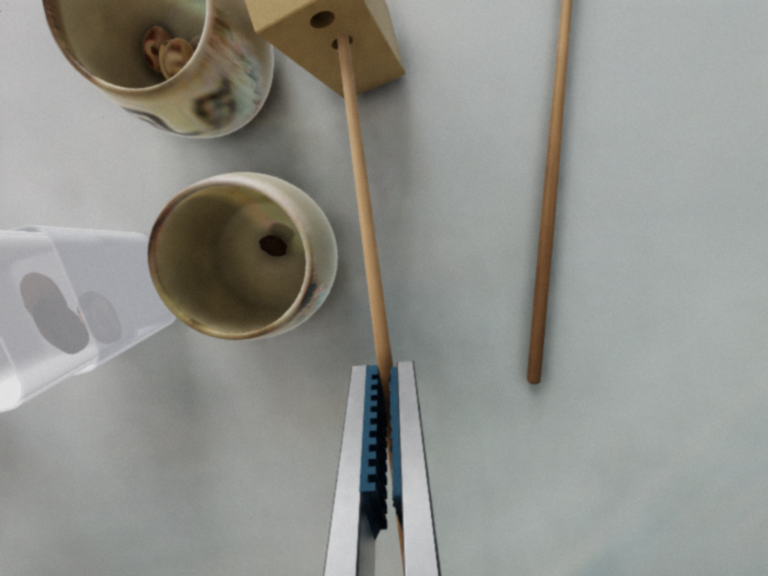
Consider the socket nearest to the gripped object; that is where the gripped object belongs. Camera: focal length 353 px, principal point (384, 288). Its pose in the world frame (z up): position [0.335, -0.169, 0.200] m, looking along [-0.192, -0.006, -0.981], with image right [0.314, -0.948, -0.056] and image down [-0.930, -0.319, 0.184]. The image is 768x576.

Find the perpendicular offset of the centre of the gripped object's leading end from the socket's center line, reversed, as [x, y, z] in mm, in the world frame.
[-2.8, 4.0, 3.1]
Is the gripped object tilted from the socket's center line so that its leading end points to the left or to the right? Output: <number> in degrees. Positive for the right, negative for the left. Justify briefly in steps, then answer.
Leading end at (342, 33)
50 mm back along its center line: (362, 186)
If it were straight, that would be at (385, 182)
The difference has a component of 23.5 px to the left
At about 2.85 px/mm, that's 23.5 / 2.85 = 8.2 mm
Its back end leans asin(8.2 / 50) = 9° that way, so its leading end points to the right
Answer: 9
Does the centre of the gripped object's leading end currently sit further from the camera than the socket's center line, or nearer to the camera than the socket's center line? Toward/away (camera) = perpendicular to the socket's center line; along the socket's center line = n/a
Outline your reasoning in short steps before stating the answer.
Leading end at (342, 33), socket at (322, 19)
Gap along the axis ≈ 4.1 mm
Pushed straight in, it lands at (338, 20)
Its miss has a component of 5.4 px further from the camera
Scale that way ≈ 1.83 px/mm
Offset = 5.4 / 1.83 = 3.0 mm
Answer: further
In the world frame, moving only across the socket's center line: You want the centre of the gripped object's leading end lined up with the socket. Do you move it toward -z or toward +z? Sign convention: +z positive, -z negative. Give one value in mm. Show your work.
Move to the right ≈ -5.0 mm, along [0.57, -0.82, -0.04]
Move further from the camera ≈ -2.9 mm, along [-0.02, 0.03, -1.00]
z: -5.0 × -0.04 + -2.9 × -1.0 = 3.1 mm
Answer: 3.1
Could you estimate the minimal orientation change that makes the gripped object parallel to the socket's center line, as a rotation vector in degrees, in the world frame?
[2, -3, 9]
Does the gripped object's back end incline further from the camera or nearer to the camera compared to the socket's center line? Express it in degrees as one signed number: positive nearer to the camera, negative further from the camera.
3
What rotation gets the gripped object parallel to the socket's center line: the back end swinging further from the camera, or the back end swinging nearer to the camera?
further
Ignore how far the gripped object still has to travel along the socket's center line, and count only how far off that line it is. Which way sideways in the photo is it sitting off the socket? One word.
right
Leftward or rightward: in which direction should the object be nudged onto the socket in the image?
Leftward
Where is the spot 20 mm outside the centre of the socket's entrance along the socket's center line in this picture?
(341, 84)
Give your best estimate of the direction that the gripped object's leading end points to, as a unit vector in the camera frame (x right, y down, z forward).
[-0.13, -0.99, -0.12]
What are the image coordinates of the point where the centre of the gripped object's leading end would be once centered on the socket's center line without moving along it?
(326, 33)
